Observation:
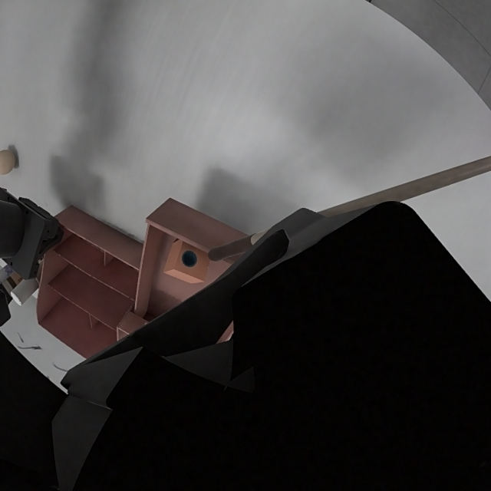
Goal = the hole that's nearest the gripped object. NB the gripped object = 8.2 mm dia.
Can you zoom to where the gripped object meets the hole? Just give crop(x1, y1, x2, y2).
crop(170, 190, 270, 290)
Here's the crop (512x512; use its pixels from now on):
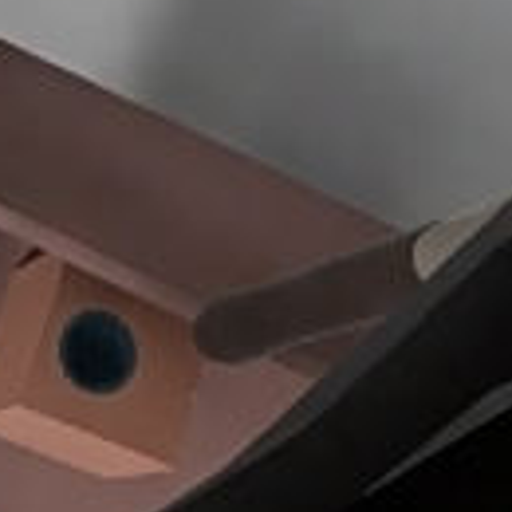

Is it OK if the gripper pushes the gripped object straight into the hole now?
No. Tilt the gripped object's back end 5° to the far side, pivoting on its leading end. Shift the gripped object 2.5 mm toward the top of the picture and 2.8 mm to the near side. Then guide it straight in.
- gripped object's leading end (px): [219, 334]
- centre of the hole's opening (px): [98, 352]
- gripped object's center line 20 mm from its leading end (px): [301, 307]
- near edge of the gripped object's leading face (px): [191, 343]
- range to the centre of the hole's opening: 16.7 cm
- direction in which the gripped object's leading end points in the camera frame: [-0.53, 0.17, 0.83]
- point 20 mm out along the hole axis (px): [166, 328]
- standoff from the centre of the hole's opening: 26.6 mm
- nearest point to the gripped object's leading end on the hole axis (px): [192, 319]
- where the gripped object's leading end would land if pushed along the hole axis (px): [121, 364]
